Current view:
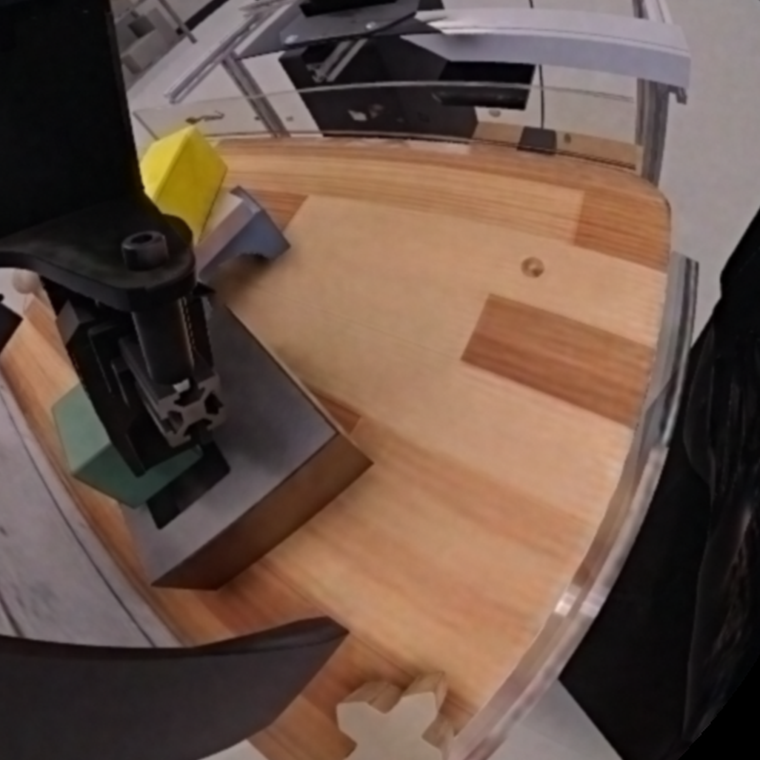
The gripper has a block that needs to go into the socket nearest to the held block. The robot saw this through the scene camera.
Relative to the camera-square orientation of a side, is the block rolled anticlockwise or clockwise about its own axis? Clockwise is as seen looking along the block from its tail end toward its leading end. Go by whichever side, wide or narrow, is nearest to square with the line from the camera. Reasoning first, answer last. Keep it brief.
Across its leading end, its midline runs from (119, 477) to (186, 424)
Square to the camera, that would run from (126, 487) to (177, 416)
So it's rolled about 21° clockwise
Final answer: clockwise
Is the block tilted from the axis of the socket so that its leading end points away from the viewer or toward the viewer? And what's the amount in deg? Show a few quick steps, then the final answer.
If it were straight, the block would be seen about 46° from end-on
It's seen about 43° from end-on
Its tail end leans 46 - 43 = 3° toward the viewer, so its leading end points away from the viewer
Final answer: 3° away
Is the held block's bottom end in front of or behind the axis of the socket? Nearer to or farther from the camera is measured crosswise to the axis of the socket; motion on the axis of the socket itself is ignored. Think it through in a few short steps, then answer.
Leading end at (152, 452), socket at (174, 464)
Gap along the axis ≈ 2.2 mm
Pushed straight in, it lands at (156, 454)
Its miss has a component of 20.1 px away from the viewer
Scale that way ≈ 2.24 px/mm
Offset = 20.1 / 2.24 = 9.0 mm
Final answer: behind
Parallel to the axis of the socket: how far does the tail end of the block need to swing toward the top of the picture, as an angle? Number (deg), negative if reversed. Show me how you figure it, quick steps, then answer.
Leading end at (152, 452)
20 mm back along its center line: (114, 424)
If it were straight, that would be at (107, 431)
The difference has a component of 8.9 px toward the top of the picture
At about 3.36 px/mm, that's 8.9 / 3.36 = 2.6 mm
Its tail end leans asin(2.6 / 20) = 7° that way, so its leading end points toward the bottom of the picture
Final answer: -7
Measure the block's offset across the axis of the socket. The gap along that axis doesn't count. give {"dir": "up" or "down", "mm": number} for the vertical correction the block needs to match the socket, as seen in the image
{"dir": "down", "mm": 0.8}
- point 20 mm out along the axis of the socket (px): (129, 444)
